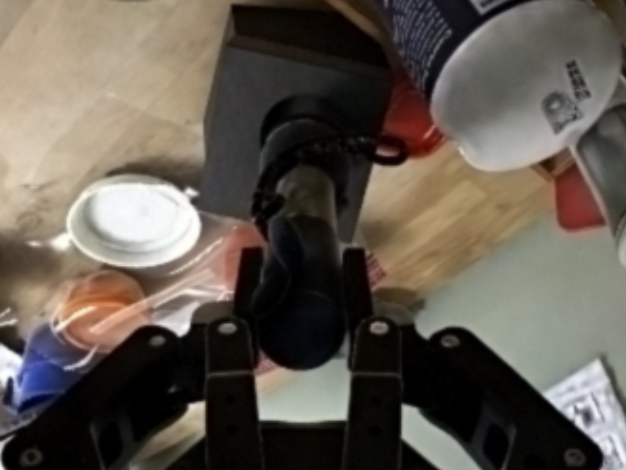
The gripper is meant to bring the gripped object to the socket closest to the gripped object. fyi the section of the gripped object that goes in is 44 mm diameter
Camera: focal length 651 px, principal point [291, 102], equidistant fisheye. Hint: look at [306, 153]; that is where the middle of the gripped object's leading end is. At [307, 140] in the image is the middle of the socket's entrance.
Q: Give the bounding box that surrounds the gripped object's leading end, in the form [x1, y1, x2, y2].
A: [263, 112, 348, 192]

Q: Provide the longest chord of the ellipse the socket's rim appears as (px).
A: 97

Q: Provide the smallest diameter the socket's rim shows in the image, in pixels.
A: 90

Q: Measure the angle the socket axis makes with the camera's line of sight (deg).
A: 20.2

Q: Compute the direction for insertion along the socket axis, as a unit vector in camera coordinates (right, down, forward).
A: [0.09, -0.29, 0.95]

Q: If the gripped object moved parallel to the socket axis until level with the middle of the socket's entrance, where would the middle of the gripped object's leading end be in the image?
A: [307, 145]

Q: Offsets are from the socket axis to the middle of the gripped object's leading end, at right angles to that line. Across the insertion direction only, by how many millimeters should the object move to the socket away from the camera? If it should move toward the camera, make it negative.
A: -3 mm

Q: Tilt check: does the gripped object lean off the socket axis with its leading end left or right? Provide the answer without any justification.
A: Left

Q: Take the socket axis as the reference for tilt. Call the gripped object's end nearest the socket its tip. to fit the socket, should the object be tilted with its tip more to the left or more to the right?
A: right
